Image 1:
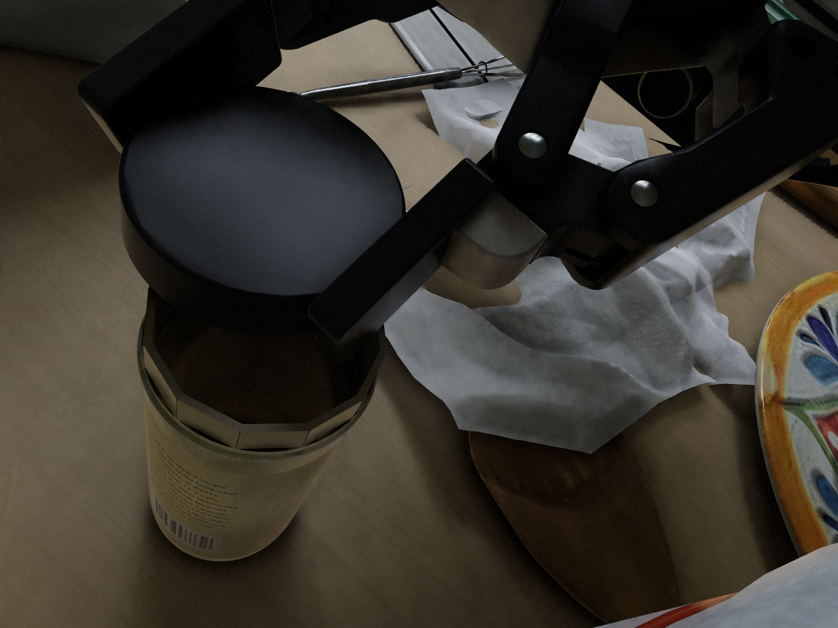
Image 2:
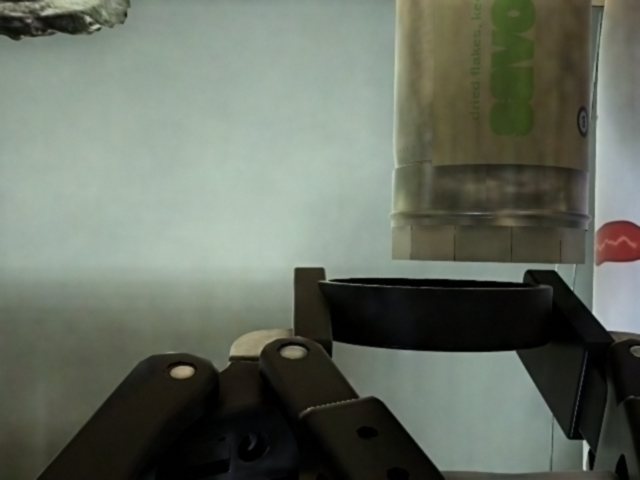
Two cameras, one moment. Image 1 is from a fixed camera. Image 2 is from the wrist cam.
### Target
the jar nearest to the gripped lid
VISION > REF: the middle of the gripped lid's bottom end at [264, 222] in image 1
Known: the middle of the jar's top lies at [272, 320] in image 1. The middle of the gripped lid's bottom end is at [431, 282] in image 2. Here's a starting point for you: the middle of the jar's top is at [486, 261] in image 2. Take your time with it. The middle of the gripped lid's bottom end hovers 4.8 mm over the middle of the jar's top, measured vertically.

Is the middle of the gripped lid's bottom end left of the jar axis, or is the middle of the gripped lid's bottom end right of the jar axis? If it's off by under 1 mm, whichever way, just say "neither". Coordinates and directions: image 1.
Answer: left

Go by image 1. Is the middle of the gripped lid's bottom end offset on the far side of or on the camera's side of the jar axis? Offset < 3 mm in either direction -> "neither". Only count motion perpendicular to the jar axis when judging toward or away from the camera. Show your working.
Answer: Image 1: leading end at [264, 222], jar at [272, 320]
Image 2: leading end at [431, 282], jar at [486, 261]
Let g be the gap along the axis, d the offset away from image 1's camera, and s the offset to the right in image 1
s ≈ -5.4 mm
In image 1 it looks 17.8 mm out along the axis: 0.52 g + 0.85 d + 0.04 s = 17.8
In image 2 it looks 4.8 mm out along the axis: 1.0 g = 4.8
Solving: g = 4.8 mm, d = 18.3 mm
Final answer: far side
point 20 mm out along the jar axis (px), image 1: [290, 256]
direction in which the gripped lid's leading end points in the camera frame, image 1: [-0.32, 0.51, 0.80]
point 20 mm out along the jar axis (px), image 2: [484, 347]
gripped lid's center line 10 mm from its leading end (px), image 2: [431, 328]
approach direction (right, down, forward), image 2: [0.02, -1.00, 0.02]
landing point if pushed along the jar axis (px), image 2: [432, 260]
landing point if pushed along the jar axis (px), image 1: [261, 238]
